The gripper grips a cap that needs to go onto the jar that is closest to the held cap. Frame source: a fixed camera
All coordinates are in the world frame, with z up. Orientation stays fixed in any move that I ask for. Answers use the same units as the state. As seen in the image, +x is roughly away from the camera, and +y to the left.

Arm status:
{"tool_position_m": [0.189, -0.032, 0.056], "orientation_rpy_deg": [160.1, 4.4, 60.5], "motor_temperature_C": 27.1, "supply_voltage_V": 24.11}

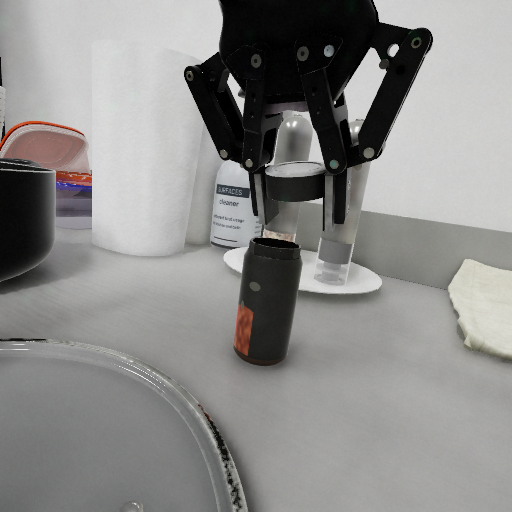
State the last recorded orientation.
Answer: [160.1, 4.4, 60.5]
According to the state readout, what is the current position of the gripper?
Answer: [0.189, -0.032, 0.056]
